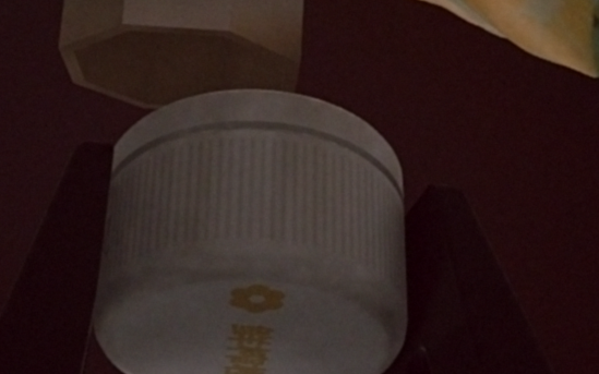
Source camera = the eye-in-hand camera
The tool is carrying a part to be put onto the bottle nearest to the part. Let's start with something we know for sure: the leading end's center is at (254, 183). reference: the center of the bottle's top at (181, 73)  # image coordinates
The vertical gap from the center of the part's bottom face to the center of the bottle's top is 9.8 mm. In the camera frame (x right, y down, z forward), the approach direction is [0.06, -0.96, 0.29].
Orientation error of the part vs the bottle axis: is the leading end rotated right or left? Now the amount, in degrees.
left, 1 degree
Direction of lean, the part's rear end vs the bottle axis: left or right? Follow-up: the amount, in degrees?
right, 1 degree
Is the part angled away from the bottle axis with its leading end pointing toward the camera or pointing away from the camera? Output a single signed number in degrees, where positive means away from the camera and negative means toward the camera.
+21
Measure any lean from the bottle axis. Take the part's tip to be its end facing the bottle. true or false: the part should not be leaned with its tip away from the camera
true
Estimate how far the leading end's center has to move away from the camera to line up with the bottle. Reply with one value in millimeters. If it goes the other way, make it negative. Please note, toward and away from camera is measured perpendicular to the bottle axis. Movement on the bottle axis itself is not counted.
-5.4
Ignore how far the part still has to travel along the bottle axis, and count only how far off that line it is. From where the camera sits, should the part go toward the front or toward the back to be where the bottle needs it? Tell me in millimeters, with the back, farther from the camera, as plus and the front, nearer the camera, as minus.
-5.4 mm
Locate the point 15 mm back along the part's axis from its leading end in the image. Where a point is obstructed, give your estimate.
(250, 308)
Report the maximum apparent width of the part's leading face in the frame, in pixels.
294 px
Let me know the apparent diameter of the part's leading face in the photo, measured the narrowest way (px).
171 px
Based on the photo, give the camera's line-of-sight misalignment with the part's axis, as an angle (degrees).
55 degrees
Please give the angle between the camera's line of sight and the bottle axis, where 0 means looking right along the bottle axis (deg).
69 degrees
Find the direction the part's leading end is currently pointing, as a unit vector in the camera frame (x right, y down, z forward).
[0.02, -0.79, 0.61]
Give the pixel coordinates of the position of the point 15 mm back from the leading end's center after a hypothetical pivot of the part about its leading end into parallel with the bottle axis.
(245, 324)
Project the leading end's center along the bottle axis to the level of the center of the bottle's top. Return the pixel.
(259, 96)
